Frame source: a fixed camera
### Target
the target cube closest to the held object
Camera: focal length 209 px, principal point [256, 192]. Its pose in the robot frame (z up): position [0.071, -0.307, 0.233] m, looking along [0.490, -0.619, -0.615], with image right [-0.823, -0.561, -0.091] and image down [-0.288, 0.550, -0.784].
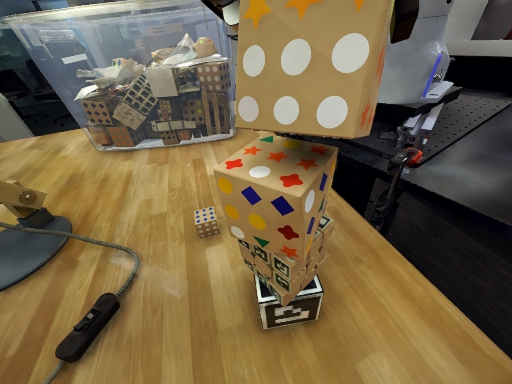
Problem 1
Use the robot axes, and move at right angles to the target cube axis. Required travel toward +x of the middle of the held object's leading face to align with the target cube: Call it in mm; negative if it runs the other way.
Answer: 16.3

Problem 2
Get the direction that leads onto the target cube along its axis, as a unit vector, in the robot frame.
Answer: [0.00, 0.00, -1.00]

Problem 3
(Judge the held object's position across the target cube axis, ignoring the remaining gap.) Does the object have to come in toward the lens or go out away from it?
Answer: out

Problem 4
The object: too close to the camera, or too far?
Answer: Too close
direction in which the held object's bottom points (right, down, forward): [-0.06, 0.94, 0.32]

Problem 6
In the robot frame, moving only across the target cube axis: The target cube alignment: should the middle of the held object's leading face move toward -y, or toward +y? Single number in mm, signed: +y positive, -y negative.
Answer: 4.4
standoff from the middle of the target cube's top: 15.5 mm

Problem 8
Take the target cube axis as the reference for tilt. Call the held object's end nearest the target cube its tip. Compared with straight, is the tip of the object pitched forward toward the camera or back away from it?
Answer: The tip is pitched forward toward the camera.

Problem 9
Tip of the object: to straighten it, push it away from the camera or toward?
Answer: Away
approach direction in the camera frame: [0.09, 0.78, 0.61]

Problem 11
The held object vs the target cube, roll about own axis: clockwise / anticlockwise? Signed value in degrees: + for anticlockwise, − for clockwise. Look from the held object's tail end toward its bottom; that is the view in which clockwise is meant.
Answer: 2
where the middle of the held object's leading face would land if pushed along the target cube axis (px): [305, 158]
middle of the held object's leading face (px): [307, 133]
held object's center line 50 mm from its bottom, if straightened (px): [314, 11]

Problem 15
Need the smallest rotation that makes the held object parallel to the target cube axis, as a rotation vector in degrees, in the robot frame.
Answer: [-21, -4, 0]
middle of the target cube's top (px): [277, 156]
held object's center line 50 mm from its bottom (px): [322, 21]

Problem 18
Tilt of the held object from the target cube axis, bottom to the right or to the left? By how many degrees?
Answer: left, 6°

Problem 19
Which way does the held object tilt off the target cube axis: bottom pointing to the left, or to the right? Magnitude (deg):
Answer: left, 6°
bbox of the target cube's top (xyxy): [211, 132, 339, 196]
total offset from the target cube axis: 16.9 mm
